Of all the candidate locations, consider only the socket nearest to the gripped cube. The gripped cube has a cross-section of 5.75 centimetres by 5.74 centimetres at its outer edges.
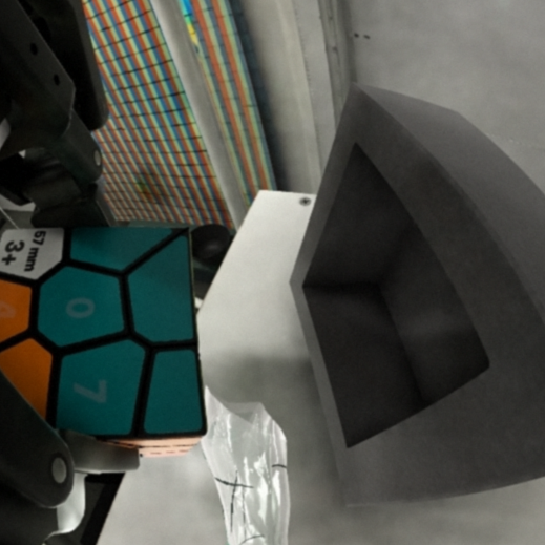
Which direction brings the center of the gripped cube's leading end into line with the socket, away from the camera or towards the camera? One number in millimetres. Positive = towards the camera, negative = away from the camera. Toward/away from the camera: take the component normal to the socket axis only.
28.1
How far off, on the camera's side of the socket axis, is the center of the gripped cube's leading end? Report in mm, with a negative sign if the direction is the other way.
-28.1
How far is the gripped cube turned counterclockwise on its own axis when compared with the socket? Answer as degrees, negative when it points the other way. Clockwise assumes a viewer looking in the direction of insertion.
-5
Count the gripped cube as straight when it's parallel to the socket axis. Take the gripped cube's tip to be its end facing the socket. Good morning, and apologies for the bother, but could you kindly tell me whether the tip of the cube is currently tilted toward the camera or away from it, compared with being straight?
Away
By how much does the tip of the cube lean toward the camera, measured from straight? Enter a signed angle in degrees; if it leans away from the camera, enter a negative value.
-7°
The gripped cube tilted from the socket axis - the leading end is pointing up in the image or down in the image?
Down
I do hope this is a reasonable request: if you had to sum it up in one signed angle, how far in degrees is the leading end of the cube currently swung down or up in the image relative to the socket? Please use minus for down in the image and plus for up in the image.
-3°
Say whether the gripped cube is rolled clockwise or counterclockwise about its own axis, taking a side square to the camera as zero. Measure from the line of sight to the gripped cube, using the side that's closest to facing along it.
Counterclockwise
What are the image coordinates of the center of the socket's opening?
[358, 309]
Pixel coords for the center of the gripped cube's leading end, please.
[186, 356]
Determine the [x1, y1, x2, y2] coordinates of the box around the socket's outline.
[301, 140, 492, 449]
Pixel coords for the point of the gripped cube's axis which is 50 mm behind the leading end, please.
[33, 357]
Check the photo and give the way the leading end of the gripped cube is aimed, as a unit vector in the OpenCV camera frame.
[0.96, 0.00, 0.30]
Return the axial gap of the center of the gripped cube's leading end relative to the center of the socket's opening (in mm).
45.3 mm
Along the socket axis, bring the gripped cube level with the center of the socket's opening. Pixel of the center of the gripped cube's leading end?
[321, 343]
